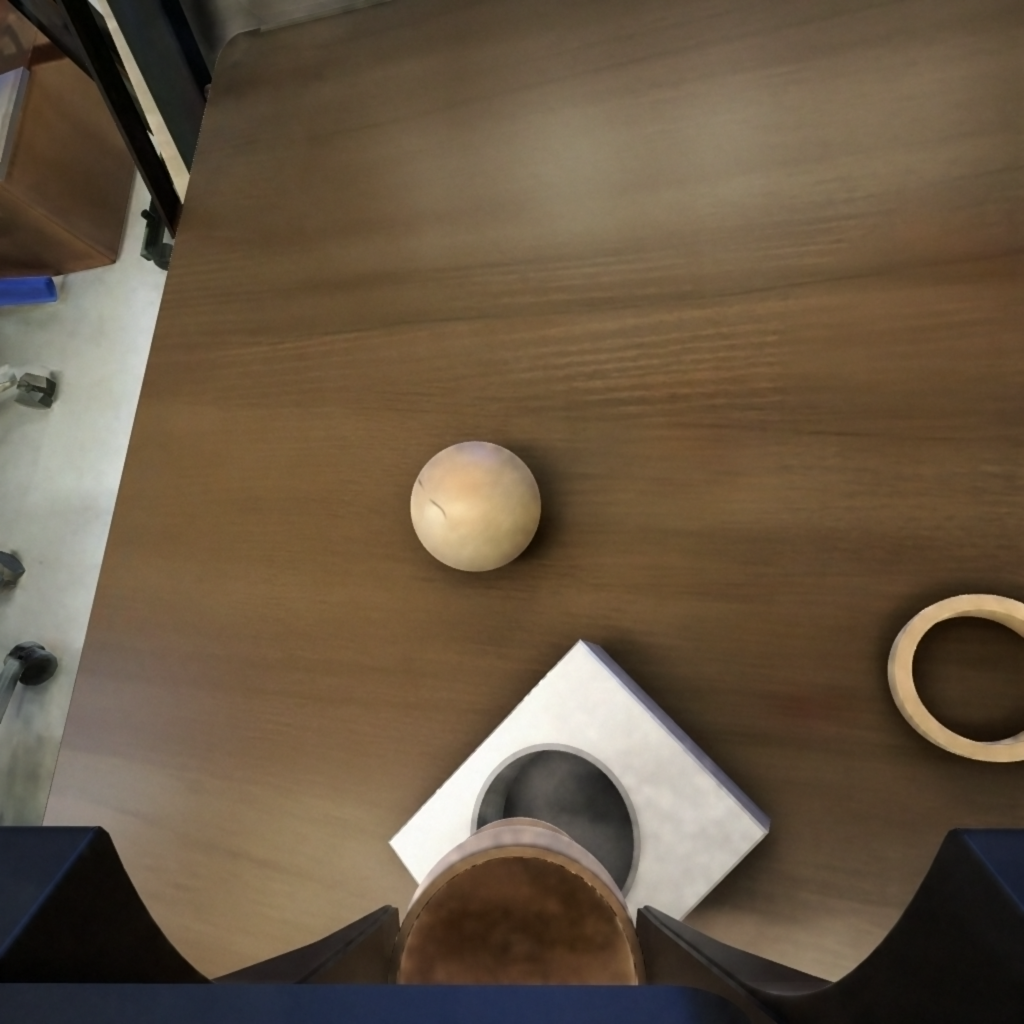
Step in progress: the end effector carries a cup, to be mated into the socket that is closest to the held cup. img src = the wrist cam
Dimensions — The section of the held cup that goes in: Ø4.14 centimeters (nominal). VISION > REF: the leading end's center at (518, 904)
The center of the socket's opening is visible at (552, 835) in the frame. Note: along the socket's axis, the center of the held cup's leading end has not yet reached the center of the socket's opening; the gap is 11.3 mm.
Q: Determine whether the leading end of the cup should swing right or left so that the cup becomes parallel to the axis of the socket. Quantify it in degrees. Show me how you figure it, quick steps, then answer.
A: Leading end at (518, 904)
50 mm back along its center line: (517, 973)
If it were straight, that would be at (431, 967)
The difference has a component of 80.6 px right
At about 4.92 px/mm, that's 80.6 / 4.92 = 16.4 mm
Its tail end leans asin(16.4 / 50) = 19° that way, so its leading end points left
Final answer: Right, 19°
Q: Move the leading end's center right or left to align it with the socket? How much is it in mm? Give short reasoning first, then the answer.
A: Leading end at (518, 904), socket at (552, 835)
Gap along the axis ≈ 11.3 mm
Pushed straight in, it lands at (533, 894)
Its miss has a component of 19.7 px left
Scale that way ≈ 3.56 px/mm
Offset = 19.7 / 3.56 = 5.5 mm
Final answer: Right, 5.5 mm
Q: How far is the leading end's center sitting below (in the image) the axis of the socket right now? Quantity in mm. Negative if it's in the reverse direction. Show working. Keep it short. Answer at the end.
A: Leading end at (518, 904), socket at (552, 835)
Gap along the axis ≈ 11.3 mm
Pushed straight in, it lands at (533, 894)
Its miss has a component of 59.5 px down in the image
Scale that way ≈ 4.06 px/mm
Offset = 59.5 / 4.06 = 14.7 mm
Final answer: 14.7
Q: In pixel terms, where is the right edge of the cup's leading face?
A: (600, 904)
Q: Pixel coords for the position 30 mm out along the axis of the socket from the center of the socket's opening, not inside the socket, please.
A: (514, 856)
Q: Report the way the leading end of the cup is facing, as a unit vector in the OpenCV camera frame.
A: [0.01, 0.26, 0.97]
